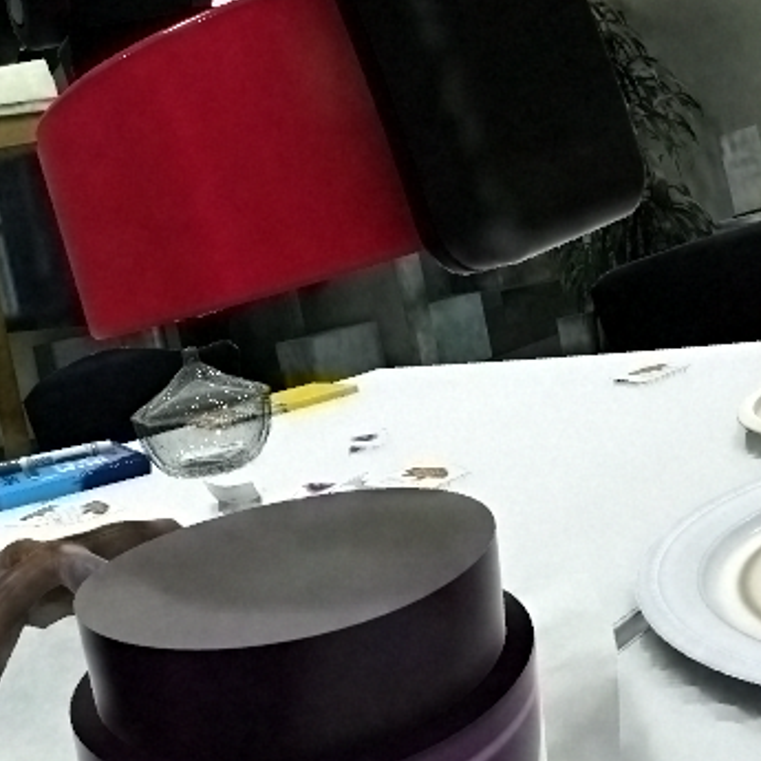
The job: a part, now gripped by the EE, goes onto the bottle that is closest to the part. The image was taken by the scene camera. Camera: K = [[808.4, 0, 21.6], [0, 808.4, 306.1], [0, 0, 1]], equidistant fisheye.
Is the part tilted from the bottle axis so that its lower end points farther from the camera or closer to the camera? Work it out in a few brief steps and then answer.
Lower end at (340, 267)
20 mm back along its center line: (277, 69)
If it were straight, that would be at (286, 68)
The difference has a component of 1.6 px closer to the camera
At about 2.69 px/mm, that's 1.6 / 2.69 = 0.6 mm
Its upper end leans asin(0.6 / 20) = 2° that way, so its lower end points farther from the camera
Answer: Farther
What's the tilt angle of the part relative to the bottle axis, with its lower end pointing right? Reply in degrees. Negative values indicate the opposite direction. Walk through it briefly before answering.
Lower end at (340, 267)
20 mm back along its center line: (277, 69)
If it were straight, that would be at (286, 68)
The difference has a component of 9.9 px left
At about 10.0 px/mm, that's 9.9 / 10.0 = 1.0 mm
Its upper end leans asin(1.0 / 20) = 3° that way, so its lower end points right
Answer: 3
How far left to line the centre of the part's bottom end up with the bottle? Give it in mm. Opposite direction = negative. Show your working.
Lower end at (340, 267), bottle at (282, 554)
Gap along the axis ≈ 26.0 mm
Pushed straight on, it lands at (390, 527)
Its miss has a component of 111.3 px right
Scale that way ≈ 10.09 px/mm
Offset = 111.3 / 10.09 = 11.0 mm
Answer: 11.0
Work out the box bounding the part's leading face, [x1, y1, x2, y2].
[93, 194, 588, 340]
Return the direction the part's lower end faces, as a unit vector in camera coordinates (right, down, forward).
[0.27, 0.96, -0.04]
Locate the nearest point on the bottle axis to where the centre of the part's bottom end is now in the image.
(229, 293)
